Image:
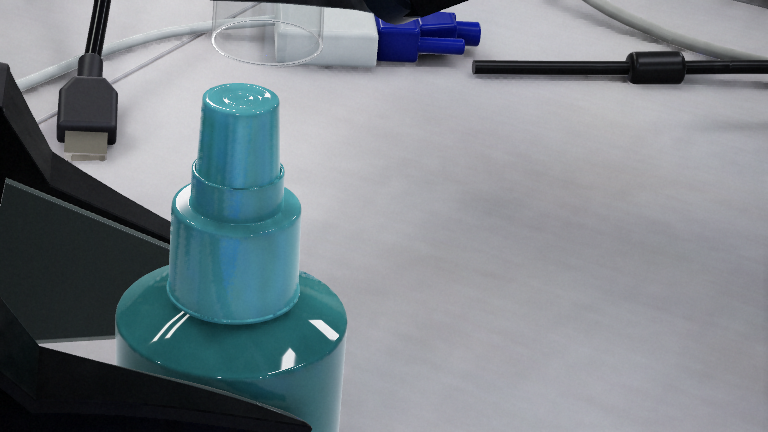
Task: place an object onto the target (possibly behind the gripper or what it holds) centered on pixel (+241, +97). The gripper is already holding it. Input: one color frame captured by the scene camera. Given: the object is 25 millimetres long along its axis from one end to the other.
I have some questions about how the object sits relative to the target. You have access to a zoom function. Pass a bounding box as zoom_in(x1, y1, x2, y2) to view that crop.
zoom_in(150, 0, 380, 230)
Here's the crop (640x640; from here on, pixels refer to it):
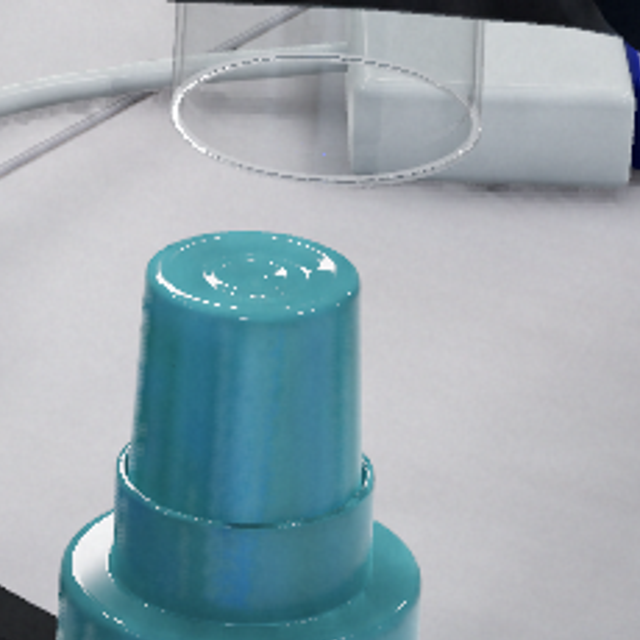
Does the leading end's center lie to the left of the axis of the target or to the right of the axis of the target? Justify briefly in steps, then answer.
Leading end at (325, 120), target at (253, 270)
Gap along the axis ≈ 11.0 mm
Pushed straight on, it lands at (318, 272)
Its miss has a component of 64.9 px to the right
Scale that way ≈ 14.94 px/mm
Offset = 64.9 / 14.94 = 4.3 mm
Answer: right
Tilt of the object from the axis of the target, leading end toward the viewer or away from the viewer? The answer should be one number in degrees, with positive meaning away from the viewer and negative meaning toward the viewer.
1
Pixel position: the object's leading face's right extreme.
(481, 129)
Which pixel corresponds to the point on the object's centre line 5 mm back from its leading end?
(329, 50)
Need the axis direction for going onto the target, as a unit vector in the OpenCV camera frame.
[-0.08, 0.87, 0.48]
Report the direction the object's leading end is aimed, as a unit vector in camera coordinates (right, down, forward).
[-0.09, 0.86, 0.50]
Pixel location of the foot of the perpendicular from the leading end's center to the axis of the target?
(259, 117)
